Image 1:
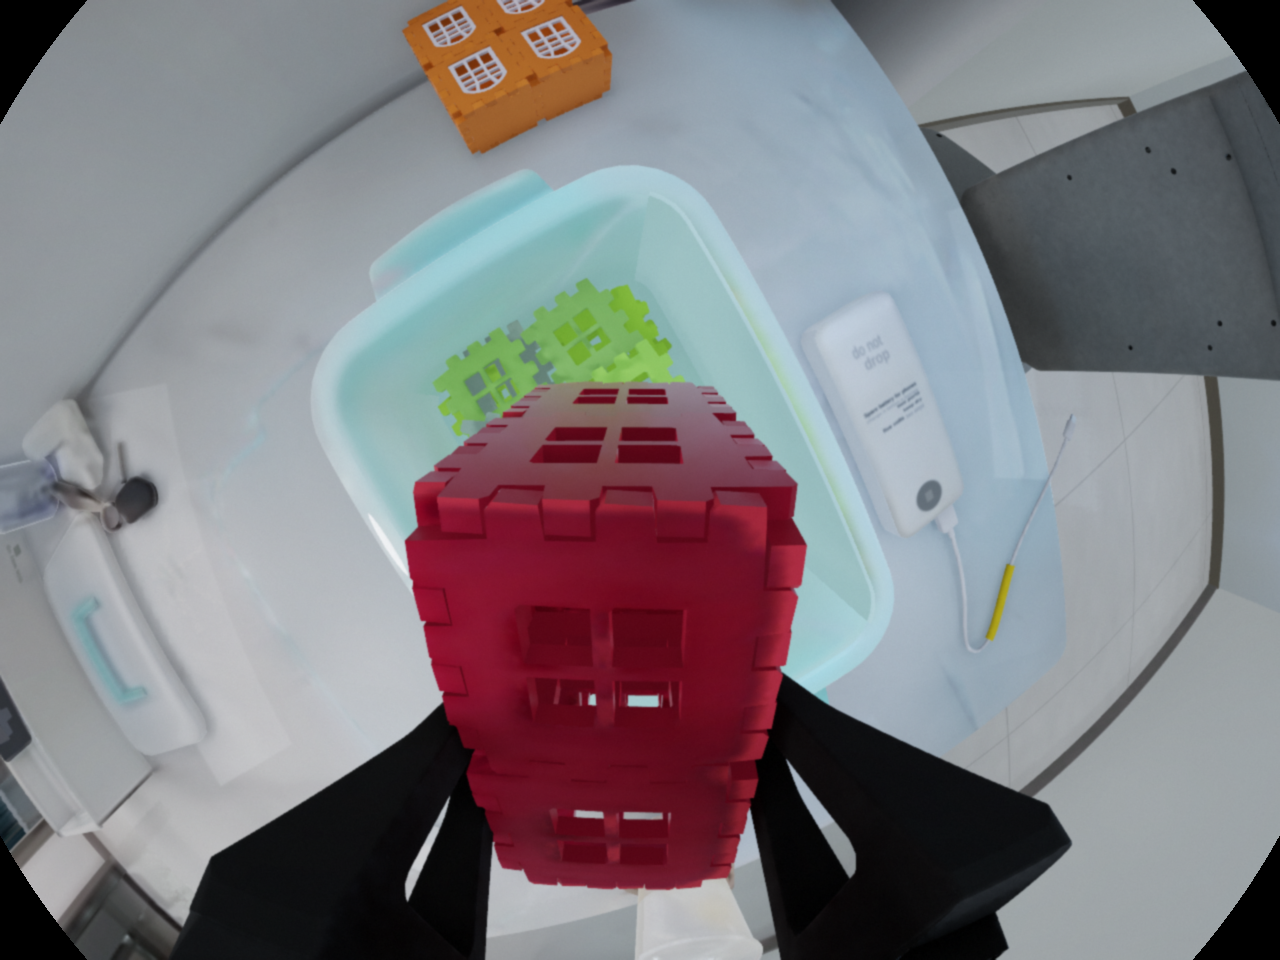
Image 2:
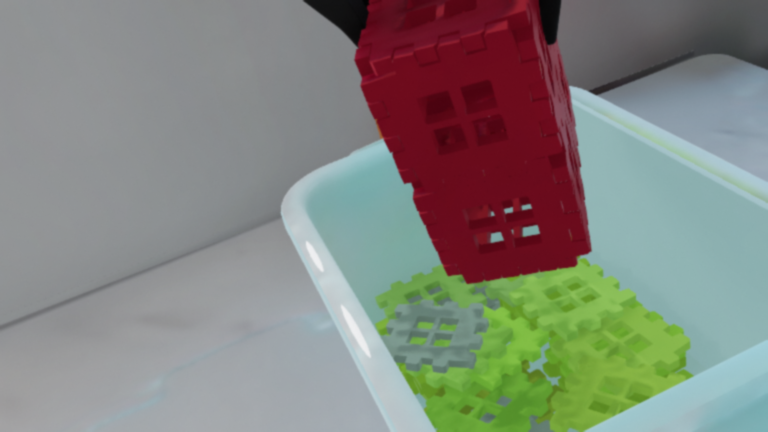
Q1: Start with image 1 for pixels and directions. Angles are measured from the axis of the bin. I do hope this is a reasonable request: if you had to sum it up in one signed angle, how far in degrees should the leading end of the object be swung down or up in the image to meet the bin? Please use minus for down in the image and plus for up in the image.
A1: -10°

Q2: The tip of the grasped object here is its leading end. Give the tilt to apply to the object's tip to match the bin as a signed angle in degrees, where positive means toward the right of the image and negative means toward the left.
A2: -5°

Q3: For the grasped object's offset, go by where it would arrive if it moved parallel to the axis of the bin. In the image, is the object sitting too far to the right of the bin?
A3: Yes

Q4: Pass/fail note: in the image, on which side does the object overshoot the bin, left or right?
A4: Right
